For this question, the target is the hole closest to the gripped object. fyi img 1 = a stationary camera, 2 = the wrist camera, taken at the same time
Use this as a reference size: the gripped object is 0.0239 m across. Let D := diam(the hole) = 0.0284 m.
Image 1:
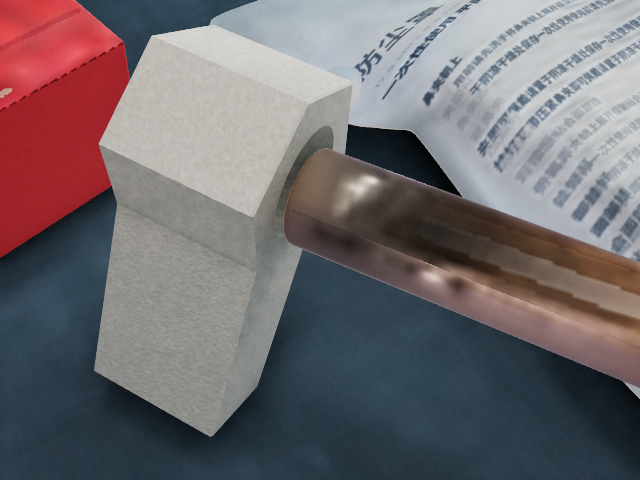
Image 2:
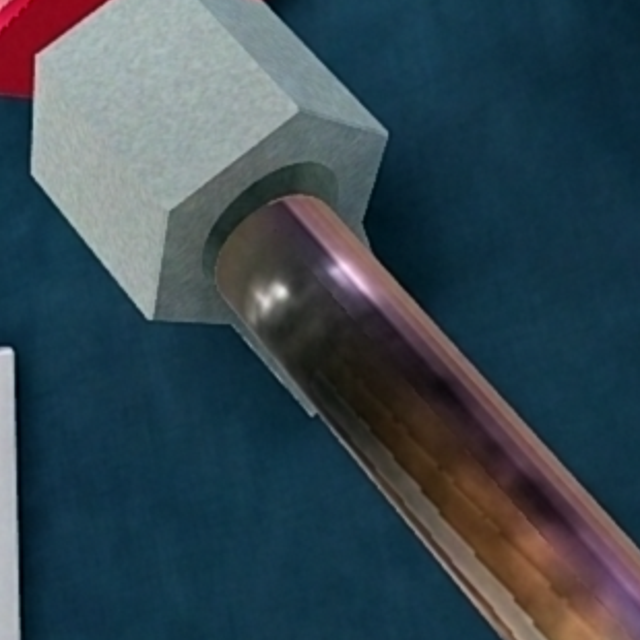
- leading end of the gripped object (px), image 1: [304, 194]
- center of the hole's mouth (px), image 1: [305, 182]
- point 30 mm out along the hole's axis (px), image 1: [421, 235]
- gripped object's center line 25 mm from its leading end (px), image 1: [403, 233]
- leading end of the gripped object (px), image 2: [270, 245]
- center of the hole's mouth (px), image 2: [271, 227]
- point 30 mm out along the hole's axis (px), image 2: [377, 347]
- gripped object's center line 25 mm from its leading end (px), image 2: [353, 341]
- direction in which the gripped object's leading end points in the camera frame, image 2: [-0.60, -0.69, 0.40]
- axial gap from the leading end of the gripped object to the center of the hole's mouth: 2 mm
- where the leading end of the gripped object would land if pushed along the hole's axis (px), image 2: [265, 240]
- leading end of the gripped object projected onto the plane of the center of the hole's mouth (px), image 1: [299, 192]
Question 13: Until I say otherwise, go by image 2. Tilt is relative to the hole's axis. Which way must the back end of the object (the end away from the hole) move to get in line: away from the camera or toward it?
Away from the camera
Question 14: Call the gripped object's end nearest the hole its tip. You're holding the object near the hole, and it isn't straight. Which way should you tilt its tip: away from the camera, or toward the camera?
toward
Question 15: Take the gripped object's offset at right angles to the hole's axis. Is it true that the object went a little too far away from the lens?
Yes
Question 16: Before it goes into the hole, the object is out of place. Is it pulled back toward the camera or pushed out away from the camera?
Pushed out
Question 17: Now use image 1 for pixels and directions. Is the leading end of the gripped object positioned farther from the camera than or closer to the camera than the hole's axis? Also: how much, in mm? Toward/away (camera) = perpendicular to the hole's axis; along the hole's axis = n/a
1 mm closer
